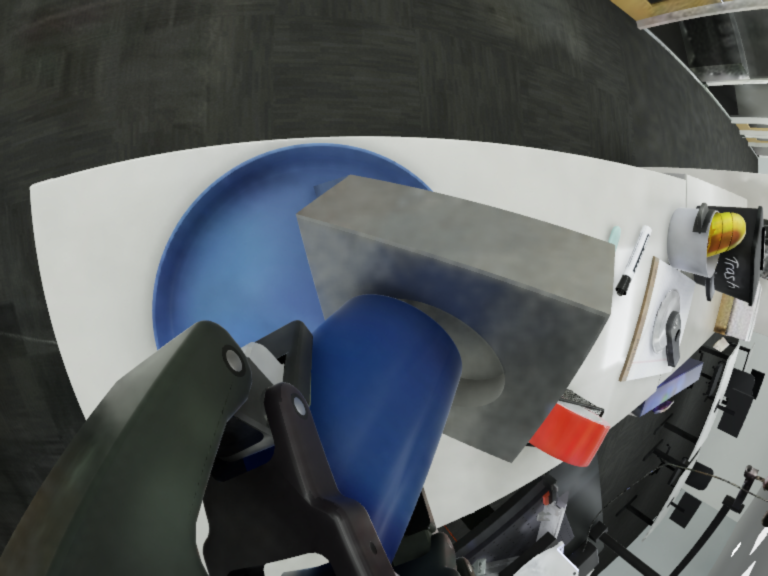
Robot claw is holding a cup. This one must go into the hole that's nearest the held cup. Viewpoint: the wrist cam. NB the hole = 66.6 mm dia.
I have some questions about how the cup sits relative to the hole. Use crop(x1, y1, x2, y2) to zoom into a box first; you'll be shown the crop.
crop(260, 150, 640, 530)
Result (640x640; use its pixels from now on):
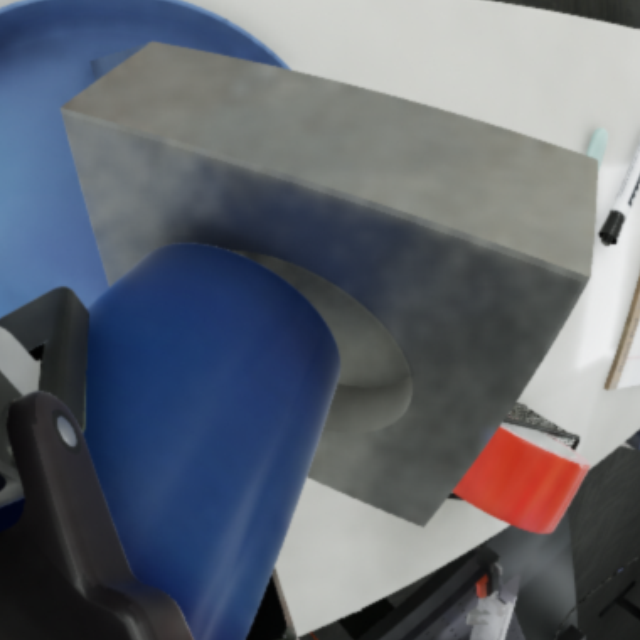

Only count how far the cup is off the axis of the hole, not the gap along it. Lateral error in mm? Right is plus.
-13.9 mm

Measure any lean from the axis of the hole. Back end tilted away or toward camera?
toward

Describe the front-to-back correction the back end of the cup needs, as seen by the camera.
Leaning away from the camera
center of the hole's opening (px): (285, 353)
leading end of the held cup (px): (234, 329)
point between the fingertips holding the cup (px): (135, 426)
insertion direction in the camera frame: [0.52, -0.62, 0.59]
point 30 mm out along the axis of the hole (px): (224, 449)
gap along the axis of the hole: 2.5 mm
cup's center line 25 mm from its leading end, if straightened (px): (178, 406)
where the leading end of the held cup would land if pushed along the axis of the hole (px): (239, 322)
